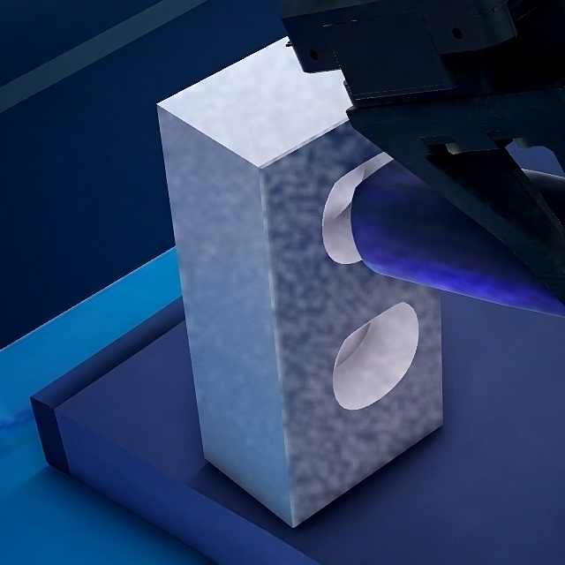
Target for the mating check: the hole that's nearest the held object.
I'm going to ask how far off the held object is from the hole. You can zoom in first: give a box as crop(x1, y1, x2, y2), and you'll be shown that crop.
crop(260, 110, 500, 350)
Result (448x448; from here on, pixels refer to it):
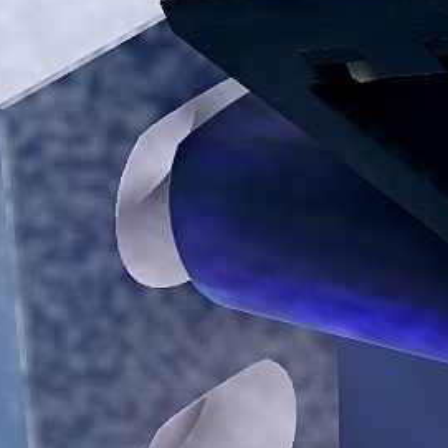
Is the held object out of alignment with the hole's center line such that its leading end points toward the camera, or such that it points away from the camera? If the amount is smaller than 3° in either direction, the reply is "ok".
Away
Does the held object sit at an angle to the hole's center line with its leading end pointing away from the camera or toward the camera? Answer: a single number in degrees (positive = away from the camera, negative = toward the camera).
9.6
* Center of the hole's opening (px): [203, 177]
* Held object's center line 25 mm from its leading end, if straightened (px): [375, 264]
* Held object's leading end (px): [249, 188]
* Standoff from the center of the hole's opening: 6.2 mm
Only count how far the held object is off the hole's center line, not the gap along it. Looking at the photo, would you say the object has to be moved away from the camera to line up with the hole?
No
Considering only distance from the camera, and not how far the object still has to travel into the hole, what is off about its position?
It is too far from the camera
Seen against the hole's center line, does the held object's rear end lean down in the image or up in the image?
Up
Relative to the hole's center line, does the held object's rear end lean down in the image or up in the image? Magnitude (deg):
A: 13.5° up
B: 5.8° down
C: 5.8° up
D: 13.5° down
A
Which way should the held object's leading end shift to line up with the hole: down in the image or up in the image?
Down
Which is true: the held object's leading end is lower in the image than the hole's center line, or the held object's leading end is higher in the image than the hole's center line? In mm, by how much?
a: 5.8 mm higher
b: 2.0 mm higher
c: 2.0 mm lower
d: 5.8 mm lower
b
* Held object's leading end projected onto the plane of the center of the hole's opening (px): [219, 170]
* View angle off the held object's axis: 46.0°
